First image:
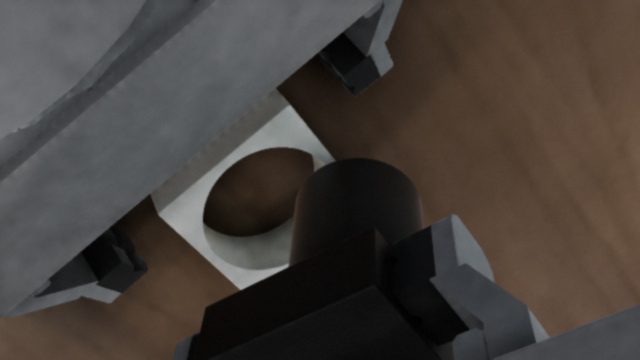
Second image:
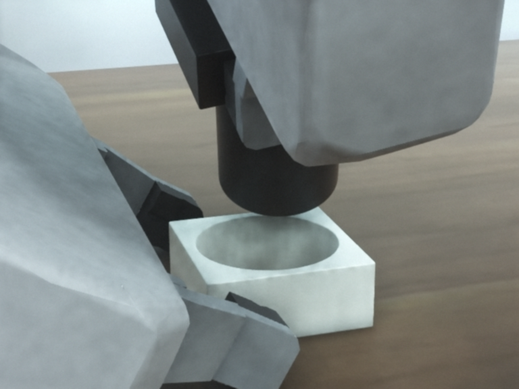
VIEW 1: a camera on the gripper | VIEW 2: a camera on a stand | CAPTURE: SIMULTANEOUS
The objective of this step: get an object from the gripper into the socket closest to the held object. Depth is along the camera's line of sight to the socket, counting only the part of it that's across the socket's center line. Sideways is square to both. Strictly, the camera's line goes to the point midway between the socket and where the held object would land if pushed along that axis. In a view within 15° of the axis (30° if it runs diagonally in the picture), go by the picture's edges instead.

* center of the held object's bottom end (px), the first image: (358, 208)
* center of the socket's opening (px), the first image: (272, 211)
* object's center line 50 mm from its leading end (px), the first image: (357, 342)
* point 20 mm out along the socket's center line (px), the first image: (294, 247)
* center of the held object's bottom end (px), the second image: (278, 175)
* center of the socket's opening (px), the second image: (267, 241)
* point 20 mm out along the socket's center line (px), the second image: (267, 175)
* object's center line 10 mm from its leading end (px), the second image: (278, 150)
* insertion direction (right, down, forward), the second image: [0.00, 0.94, 0.34]
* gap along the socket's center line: 12.6 mm
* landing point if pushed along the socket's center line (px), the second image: (278, 214)
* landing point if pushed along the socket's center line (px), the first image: (341, 187)

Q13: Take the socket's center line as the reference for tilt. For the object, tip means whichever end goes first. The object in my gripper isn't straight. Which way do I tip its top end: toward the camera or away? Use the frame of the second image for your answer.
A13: Away from the camera.

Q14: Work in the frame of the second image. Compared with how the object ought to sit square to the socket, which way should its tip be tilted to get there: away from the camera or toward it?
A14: Toward it

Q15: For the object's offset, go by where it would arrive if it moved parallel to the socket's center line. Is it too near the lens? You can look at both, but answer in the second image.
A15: No

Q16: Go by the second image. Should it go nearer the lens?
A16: Yes
